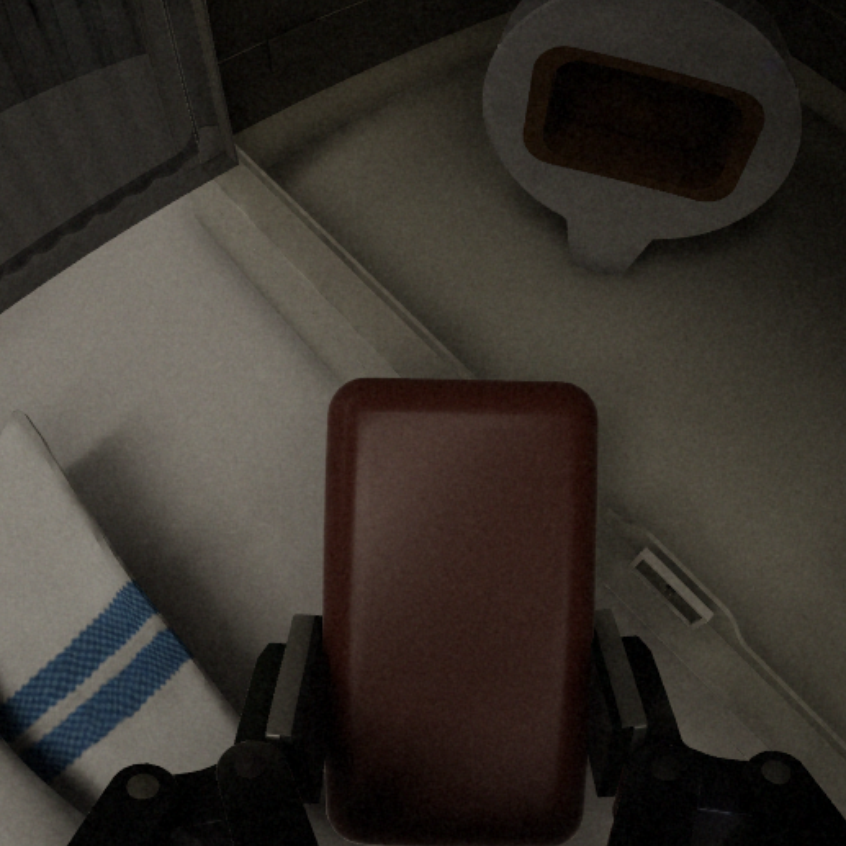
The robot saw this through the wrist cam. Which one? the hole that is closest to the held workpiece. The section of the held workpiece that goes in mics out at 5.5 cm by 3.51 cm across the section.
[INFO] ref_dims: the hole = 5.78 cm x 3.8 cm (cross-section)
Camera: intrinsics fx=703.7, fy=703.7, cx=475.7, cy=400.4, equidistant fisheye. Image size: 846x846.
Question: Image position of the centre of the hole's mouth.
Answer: (640, 128)
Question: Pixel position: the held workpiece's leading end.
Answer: (463, 386)
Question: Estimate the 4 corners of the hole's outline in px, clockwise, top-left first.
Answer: (556, 55), (751, 105), (712, 195), (539, 152)
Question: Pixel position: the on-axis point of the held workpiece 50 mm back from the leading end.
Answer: (458, 618)
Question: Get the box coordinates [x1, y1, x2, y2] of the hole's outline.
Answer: [539, 55, 751, 195]
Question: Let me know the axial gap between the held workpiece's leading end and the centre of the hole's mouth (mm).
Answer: 101 mm
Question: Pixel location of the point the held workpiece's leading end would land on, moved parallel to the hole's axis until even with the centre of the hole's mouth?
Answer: (542, 108)
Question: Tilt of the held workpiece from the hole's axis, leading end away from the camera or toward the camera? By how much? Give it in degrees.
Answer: Toward, 23°
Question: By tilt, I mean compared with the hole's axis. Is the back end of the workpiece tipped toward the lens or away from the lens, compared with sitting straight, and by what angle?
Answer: Away from the lens, 23°
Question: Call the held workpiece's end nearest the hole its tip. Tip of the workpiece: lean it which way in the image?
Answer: Right
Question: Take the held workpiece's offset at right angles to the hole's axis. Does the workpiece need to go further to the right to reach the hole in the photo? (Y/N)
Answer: Y
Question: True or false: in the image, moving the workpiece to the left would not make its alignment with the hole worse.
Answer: False
